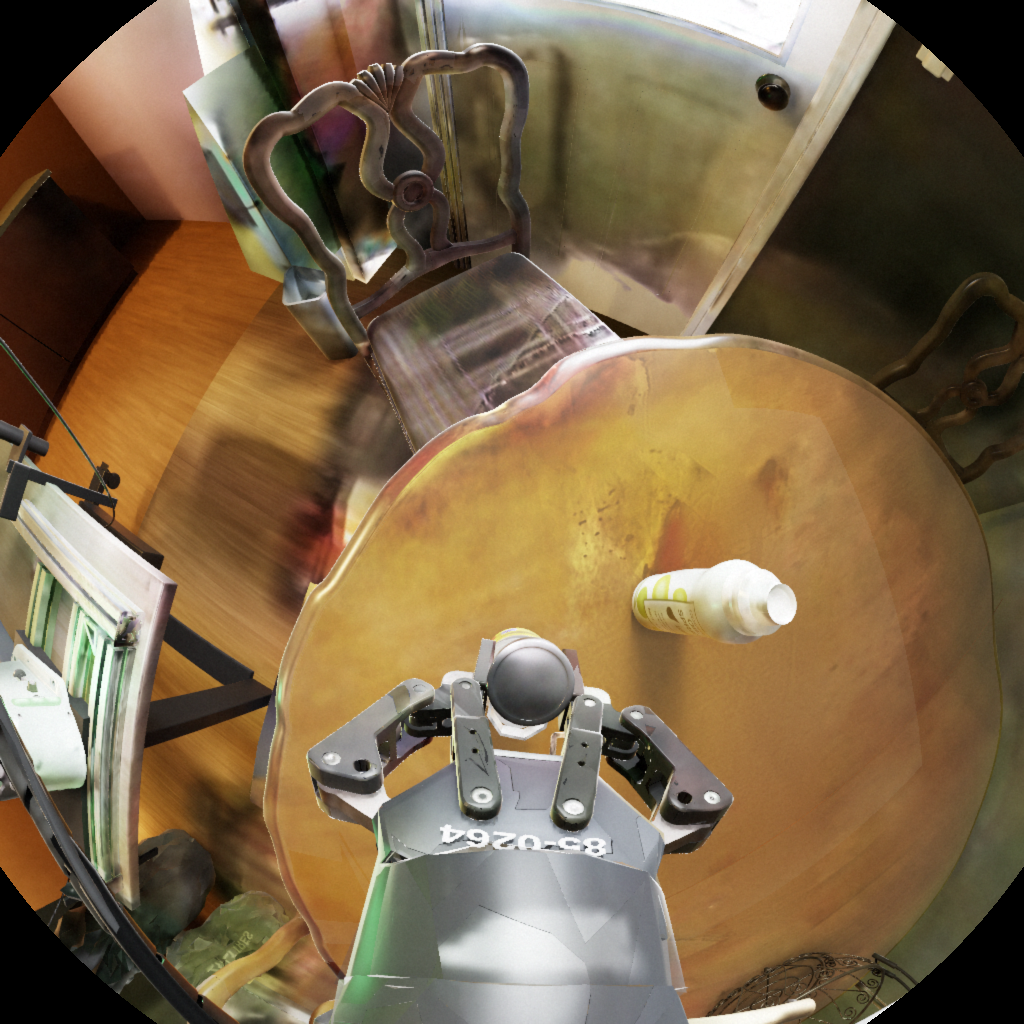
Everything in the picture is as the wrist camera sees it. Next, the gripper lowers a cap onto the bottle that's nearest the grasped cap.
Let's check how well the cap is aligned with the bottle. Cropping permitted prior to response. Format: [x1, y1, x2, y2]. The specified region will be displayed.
[410, 510, 660, 760]
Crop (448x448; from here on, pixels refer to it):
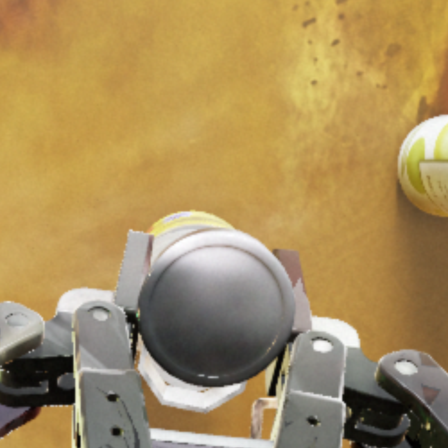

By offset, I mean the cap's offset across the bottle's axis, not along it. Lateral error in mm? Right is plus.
4 mm

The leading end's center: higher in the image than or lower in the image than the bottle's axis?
Higher

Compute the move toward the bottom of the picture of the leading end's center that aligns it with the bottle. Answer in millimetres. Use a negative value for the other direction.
18

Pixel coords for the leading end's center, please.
[213, 298]

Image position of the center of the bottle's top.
[196, 360]

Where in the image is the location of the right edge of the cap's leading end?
[287, 296]

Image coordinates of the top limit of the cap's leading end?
[214, 226]

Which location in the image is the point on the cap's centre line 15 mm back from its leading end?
[216, 310]

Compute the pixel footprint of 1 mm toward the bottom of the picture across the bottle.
3.6

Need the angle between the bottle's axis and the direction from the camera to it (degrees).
15 deg

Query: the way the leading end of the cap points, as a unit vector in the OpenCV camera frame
[0.01, 0.20, 0.98]

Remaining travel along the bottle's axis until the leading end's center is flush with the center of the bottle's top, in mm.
10 mm

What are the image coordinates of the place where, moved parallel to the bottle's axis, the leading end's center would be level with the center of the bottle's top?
[212, 291]
